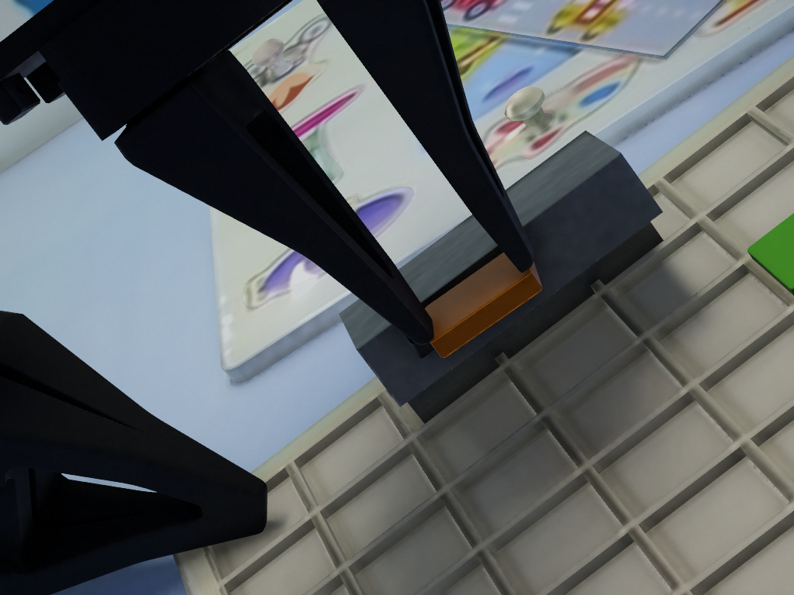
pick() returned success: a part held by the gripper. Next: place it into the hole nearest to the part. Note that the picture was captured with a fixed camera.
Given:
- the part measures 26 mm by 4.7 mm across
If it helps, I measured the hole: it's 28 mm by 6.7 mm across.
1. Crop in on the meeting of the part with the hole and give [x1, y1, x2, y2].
[330, 60, 640, 370]
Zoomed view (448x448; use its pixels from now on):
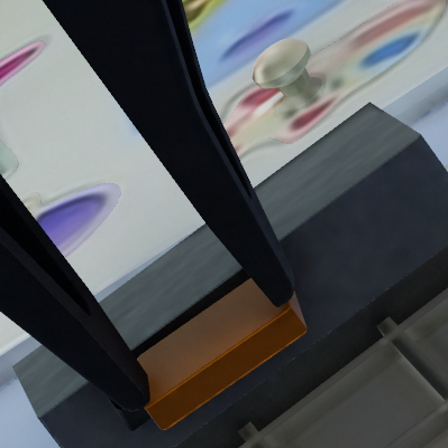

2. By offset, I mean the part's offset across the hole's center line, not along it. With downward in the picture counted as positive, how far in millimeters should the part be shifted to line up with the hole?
+7.2 mm

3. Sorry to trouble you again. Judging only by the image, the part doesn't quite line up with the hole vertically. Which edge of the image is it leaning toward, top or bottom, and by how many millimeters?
Top, 7.2 mm

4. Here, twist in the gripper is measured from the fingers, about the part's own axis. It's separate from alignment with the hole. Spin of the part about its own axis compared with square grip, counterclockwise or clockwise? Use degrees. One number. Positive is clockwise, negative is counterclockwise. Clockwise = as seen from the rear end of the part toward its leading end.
1

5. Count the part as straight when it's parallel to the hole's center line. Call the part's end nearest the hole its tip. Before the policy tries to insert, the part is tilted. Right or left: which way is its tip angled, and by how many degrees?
Right, 5 degrees

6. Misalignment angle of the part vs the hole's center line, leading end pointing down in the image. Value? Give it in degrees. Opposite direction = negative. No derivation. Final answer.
-5

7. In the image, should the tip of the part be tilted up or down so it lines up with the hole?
down
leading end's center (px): [214, 320]
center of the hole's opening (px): [192, 361]
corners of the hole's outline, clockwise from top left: [105, 399], [252, 290], [277, 324], [131, 432]
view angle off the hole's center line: 15 degrees

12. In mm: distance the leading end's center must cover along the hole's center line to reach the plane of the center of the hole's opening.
Unclear from nearly end-on: probably 0 to 16 mm. A side view would help.
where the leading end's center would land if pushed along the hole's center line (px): [209, 315]
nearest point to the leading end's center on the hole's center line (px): [196, 367]
